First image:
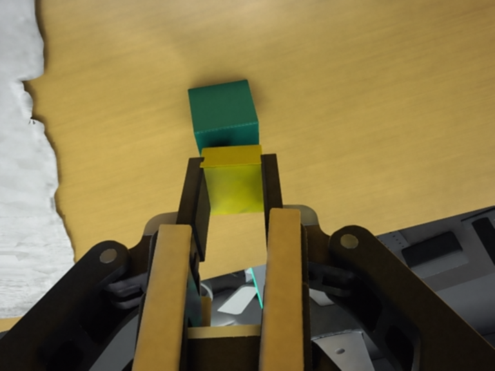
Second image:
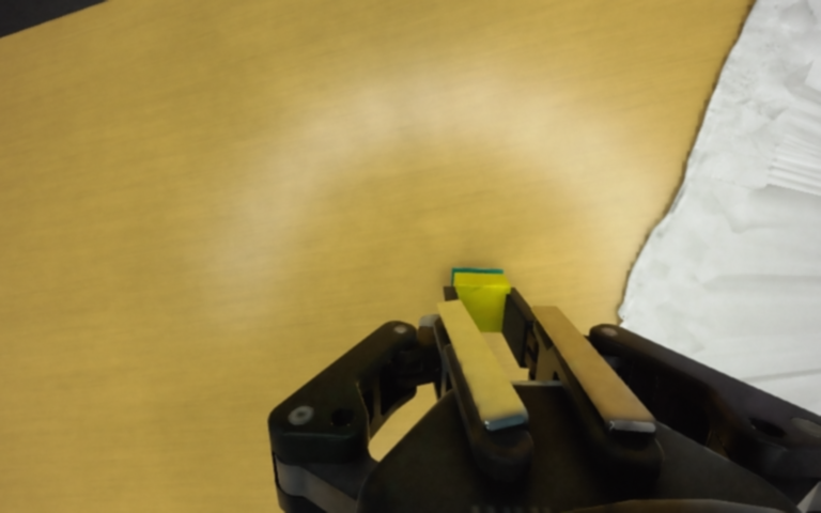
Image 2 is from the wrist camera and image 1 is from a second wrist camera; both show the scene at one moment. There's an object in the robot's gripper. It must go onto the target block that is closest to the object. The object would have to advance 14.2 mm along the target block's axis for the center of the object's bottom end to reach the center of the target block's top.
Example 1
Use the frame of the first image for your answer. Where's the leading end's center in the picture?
(234, 170)
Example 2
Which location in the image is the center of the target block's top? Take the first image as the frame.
(229, 146)
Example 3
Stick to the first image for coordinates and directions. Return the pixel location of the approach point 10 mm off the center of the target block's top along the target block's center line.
(232, 163)
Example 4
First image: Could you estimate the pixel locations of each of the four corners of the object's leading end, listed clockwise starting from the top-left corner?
(202, 147), (261, 143), (263, 191), (209, 194)
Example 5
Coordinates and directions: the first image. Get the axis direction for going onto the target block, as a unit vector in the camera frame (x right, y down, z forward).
[-0.19, -0.85, 0.50]
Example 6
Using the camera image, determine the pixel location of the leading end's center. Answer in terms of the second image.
(477, 295)
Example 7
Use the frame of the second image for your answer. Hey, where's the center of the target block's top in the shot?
(476, 292)
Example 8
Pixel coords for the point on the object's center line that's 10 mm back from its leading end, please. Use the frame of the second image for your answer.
(479, 304)
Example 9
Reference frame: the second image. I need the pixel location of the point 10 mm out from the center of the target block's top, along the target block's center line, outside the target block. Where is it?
(477, 294)
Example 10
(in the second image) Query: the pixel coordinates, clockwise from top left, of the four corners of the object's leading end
(454, 272), (504, 273), (498, 317), (451, 315)
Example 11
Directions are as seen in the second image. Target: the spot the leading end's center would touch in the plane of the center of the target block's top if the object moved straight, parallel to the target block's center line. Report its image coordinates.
(476, 293)
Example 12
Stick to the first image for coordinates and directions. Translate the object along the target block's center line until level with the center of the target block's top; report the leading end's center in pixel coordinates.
(229, 145)
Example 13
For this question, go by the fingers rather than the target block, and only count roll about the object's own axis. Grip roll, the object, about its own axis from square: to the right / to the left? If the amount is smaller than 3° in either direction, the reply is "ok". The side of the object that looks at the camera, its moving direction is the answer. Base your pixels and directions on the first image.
ok
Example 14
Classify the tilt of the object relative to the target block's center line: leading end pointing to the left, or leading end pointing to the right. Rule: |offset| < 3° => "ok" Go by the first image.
Right
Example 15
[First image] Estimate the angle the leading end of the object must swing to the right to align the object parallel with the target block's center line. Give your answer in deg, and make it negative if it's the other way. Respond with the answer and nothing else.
-7
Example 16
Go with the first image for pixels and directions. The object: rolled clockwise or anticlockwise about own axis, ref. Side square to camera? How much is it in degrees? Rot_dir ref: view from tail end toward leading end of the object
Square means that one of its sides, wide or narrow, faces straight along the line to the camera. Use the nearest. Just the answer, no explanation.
Anticlockwise, 5°
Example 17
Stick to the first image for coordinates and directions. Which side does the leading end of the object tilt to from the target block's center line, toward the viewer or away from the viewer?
Away
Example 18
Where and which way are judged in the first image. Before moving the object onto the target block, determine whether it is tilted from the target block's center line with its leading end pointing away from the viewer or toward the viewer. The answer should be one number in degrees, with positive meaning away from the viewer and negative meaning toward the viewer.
23
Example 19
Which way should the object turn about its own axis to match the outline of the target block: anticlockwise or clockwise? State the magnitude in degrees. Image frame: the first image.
Anticlockwise, 1°
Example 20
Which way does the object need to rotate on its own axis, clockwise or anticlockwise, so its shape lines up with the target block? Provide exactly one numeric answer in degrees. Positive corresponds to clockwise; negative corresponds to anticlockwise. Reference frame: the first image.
-1
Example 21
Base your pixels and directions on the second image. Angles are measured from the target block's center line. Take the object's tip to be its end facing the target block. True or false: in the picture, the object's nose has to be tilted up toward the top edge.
False
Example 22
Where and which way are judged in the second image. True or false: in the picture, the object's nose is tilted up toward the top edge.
True
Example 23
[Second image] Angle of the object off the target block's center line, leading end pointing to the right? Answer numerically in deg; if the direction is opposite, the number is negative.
-7
